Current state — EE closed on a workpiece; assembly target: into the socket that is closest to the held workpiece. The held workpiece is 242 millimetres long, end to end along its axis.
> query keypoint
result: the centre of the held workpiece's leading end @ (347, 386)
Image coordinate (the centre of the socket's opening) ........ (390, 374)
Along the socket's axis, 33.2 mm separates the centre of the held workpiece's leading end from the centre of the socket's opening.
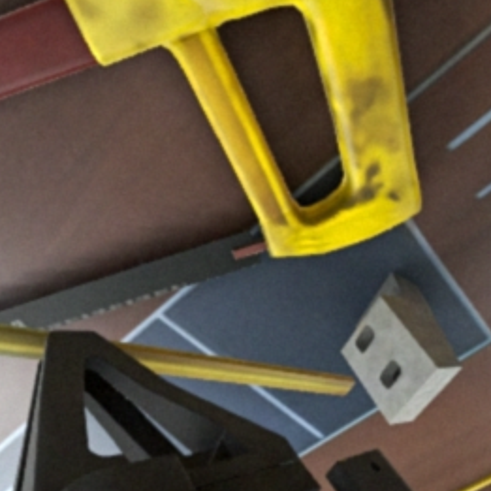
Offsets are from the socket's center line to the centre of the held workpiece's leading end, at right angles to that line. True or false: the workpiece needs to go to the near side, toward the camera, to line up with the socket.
False

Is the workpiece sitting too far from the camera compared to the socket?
No

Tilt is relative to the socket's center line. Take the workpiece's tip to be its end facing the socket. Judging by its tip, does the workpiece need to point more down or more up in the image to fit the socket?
up

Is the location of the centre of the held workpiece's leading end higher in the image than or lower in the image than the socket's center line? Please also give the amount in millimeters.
Lower, 4 mm

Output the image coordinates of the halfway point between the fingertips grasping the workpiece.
(66, 346)

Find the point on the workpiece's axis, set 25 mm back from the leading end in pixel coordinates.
(307, 380)

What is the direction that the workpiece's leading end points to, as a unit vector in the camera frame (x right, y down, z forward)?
[0.79, 0.13, 0.61]

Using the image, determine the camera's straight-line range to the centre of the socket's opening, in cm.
25.4 cm

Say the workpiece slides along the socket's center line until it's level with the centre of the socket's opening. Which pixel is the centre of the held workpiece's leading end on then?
(394, 382)

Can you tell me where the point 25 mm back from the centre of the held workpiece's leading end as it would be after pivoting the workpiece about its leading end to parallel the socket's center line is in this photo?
(306, 389)
